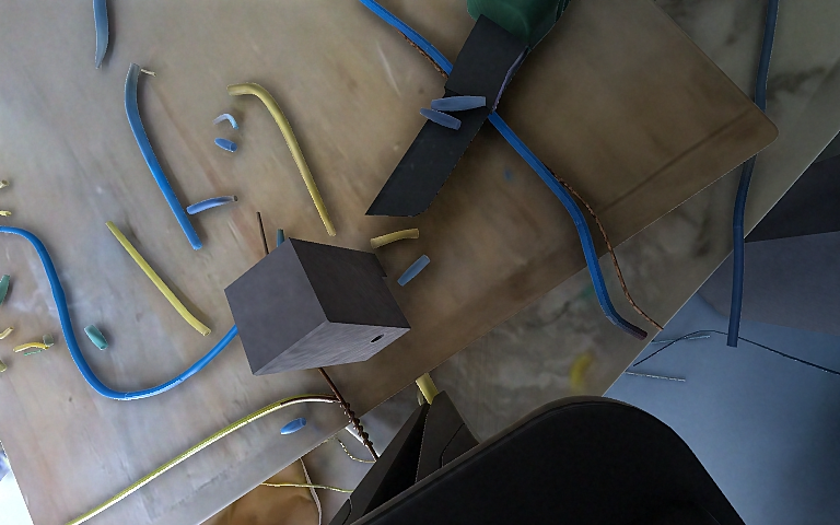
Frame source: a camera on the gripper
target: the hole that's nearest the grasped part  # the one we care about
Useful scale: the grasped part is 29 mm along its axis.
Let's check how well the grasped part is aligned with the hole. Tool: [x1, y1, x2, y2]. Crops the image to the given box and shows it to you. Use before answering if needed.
[340, 300, 450, 410]
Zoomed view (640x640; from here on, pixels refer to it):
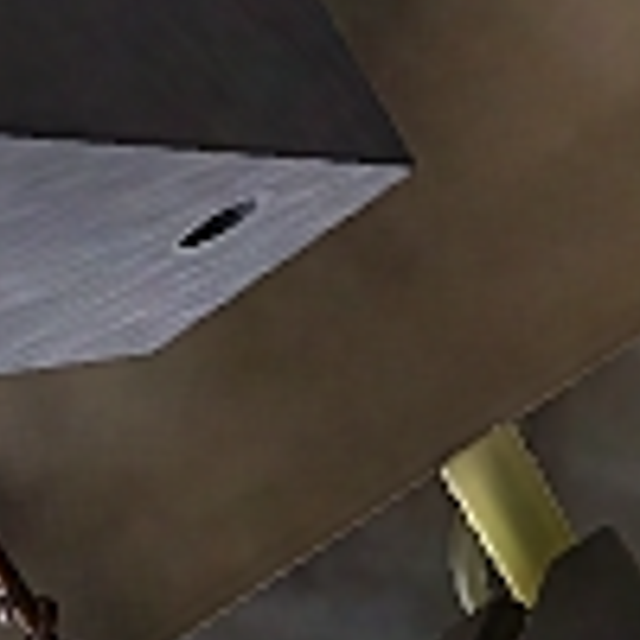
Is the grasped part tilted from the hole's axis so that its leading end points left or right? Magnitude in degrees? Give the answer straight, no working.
0°
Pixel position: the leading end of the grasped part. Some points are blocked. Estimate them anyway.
(475, 444)
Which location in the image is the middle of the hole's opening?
(221, 222)
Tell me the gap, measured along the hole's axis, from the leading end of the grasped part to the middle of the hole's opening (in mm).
17.0
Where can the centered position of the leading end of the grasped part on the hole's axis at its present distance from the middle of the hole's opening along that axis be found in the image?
(372, 504)
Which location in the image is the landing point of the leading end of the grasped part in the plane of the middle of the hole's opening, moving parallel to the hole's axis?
(324, 177)
